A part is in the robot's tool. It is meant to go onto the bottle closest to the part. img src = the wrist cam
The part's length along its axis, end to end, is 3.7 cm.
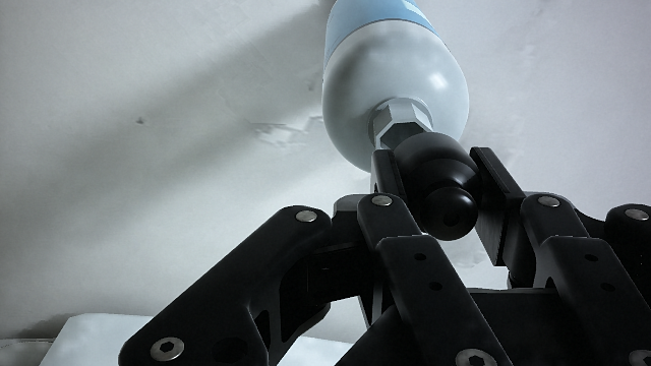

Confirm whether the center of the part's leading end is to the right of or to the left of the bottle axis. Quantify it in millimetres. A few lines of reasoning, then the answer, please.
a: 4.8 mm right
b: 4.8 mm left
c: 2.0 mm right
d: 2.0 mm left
Leading end at (426, 170), bottle at (404, 145)
Gap along the axis ≈ 21.1 mm
Pushed straight on, it lands at (418, 144)
Its miss has a component of 13.1 px right
Scale that way ≈ 2.75 px/mm
Offset = 13.1 / 2.75 = 4.8 mm
Answer: a
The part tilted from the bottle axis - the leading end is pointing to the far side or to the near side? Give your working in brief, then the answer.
If it were straight, the part would be seen about 29° from end-on
It's seen about 23° from end-on
Its tail end leans 29 - 23 = 6° to the near side, so its leading end points to the far side
Answer: far side
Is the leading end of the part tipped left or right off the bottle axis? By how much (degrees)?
left, 3 deg
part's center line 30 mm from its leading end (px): (445, 208)
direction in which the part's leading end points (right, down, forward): [0.00, -0.38, 0.93]
